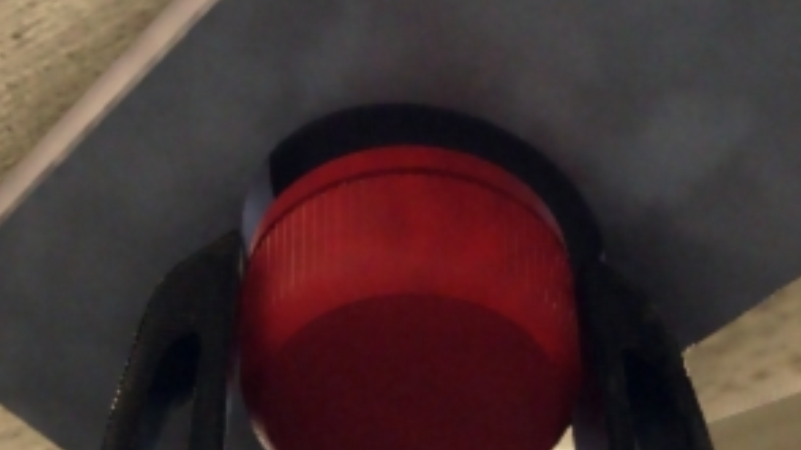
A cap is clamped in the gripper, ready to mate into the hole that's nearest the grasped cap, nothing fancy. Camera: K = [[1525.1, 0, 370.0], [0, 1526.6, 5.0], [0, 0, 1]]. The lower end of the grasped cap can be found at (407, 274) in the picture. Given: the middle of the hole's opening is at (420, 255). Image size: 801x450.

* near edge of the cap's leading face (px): (442, 147)
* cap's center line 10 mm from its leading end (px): (409, 349)
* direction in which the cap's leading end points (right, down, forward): [0.01, -0.52, 0.85]
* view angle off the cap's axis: 41°
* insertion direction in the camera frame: [0.21, -0.51, 0.84]
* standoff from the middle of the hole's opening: 5 mm
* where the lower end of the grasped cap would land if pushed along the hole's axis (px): (417, 241)
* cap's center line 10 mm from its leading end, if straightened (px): (387, 347)
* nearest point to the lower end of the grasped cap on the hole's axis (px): (410, 289)
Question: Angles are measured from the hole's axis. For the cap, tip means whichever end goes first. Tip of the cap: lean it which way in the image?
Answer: Right
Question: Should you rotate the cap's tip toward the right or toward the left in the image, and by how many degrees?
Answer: Toward the right, 11°
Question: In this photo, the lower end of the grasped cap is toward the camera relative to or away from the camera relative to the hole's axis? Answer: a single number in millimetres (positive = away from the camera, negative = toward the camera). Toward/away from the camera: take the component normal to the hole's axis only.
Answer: -2
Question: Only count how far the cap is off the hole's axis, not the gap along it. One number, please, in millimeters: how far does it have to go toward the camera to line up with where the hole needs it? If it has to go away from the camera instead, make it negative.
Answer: -2 mm
